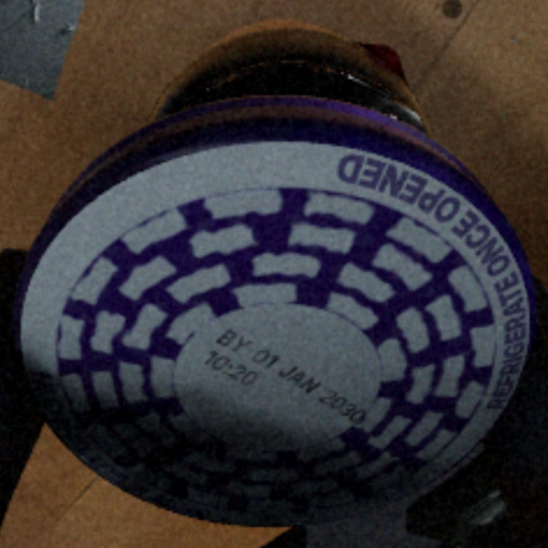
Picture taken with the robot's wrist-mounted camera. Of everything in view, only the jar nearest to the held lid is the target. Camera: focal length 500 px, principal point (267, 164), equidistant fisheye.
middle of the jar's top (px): (294, 248)
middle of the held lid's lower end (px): (276, 348)
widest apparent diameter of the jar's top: 338 px
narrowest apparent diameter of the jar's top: 303 px
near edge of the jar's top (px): (287, 69)
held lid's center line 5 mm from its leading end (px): (277, 374)
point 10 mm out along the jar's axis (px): (297, 278)
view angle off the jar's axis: 28°
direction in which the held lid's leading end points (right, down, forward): [-0.01, -0.33, 0.94]
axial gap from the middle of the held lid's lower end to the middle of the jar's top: 23.9 mm
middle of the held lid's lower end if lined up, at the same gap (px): (301, 333)
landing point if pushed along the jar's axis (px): (275, 261)
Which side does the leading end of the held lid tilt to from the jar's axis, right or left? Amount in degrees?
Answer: left, 1°
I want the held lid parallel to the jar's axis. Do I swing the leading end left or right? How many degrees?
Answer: right, 1°
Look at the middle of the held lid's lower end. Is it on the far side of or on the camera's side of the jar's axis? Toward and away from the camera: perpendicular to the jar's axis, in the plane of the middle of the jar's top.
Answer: far side
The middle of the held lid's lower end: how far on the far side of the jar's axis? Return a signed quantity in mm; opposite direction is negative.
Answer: 2.5
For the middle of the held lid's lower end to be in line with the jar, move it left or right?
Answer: right
